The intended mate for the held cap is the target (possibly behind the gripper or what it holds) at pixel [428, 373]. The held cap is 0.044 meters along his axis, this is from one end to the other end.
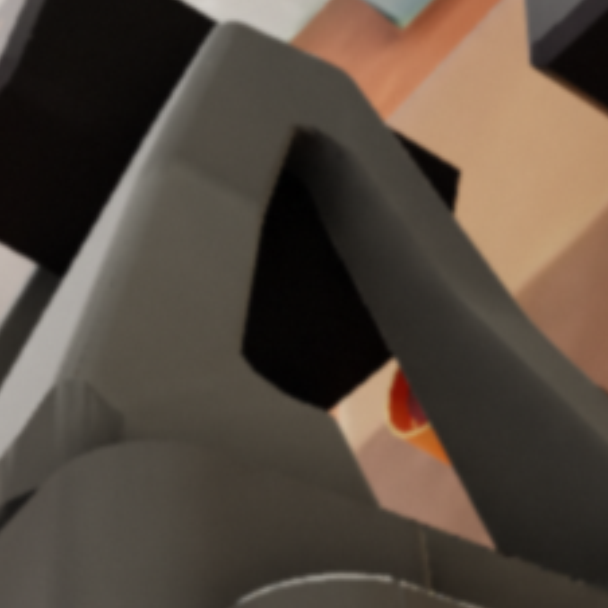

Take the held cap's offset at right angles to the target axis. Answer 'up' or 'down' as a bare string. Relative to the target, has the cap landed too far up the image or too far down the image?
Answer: up

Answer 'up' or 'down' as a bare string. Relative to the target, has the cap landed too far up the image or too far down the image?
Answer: up

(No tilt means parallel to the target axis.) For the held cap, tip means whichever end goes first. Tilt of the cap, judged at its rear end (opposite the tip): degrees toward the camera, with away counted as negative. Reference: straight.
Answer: -5°

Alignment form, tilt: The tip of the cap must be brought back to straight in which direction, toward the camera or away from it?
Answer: The tip must be brought back 5° away from the camera.

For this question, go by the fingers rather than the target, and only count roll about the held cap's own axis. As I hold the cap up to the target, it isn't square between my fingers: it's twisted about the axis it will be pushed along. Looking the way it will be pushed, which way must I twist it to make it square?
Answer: Counterclockwise

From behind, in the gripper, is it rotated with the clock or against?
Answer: with

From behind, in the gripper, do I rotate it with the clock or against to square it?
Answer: against
